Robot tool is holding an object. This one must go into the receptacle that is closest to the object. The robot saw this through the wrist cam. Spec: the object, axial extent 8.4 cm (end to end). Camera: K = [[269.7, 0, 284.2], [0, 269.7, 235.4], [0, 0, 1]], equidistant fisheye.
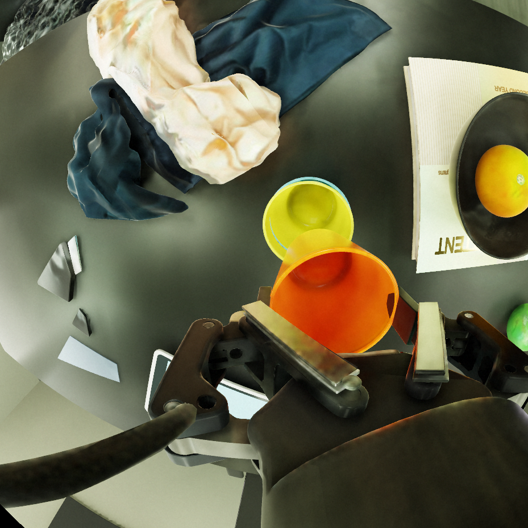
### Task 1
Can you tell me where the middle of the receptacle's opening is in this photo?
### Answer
(307, 227)
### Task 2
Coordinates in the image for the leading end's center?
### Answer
(318, 259)
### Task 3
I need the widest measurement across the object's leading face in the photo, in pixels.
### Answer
61 px
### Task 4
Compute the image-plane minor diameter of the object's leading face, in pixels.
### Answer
56 px
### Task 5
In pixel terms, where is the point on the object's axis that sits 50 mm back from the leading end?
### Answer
(327, 285)
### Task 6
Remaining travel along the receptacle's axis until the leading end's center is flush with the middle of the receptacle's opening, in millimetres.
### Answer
Can't tell exactly at this size: about 0 to 23 mm. A closer look would help.
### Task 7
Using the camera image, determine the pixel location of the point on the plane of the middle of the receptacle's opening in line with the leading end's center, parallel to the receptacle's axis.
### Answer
(318, 256)
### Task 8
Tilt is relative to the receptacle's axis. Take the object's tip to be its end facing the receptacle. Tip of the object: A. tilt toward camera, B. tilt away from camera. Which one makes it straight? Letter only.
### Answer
A
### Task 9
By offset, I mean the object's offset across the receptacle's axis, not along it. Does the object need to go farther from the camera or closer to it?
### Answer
Closer to the camera, by 26.0 mm.
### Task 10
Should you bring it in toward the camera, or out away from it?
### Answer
In toward the camera
